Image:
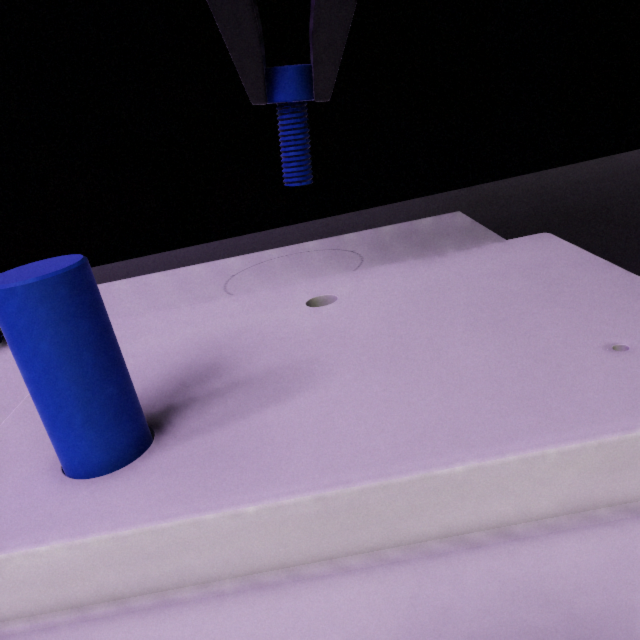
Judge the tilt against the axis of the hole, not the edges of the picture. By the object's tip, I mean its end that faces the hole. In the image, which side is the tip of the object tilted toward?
Left
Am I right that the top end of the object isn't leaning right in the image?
No
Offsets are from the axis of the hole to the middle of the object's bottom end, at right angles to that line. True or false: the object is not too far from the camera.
False
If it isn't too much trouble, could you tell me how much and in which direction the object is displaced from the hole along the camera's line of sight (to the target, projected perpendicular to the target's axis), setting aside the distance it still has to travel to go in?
2.2 mm away from the camera
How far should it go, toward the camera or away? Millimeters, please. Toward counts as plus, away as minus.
+2.2 mm
